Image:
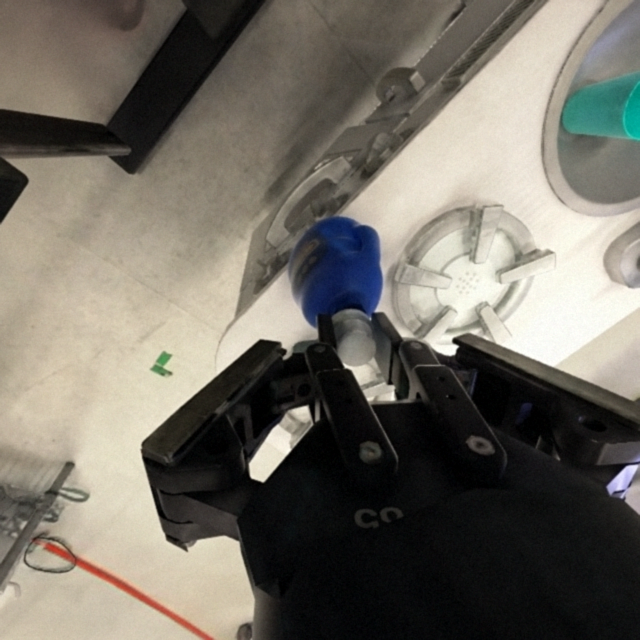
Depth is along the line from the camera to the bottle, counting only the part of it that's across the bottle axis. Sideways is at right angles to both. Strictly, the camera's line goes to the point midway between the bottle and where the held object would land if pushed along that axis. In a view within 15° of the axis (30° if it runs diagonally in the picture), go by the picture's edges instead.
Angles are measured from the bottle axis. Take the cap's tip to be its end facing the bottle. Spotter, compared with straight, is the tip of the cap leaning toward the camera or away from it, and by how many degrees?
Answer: Away from the camera, 6°
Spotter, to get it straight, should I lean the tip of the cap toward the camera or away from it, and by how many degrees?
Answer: Toward the camera, 6°
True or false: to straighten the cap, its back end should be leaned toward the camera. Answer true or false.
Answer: false
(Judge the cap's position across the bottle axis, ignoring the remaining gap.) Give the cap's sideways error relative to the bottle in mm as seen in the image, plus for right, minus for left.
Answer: -2.6 mm
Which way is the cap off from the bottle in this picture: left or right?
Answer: left
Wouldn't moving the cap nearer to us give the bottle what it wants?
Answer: Yes
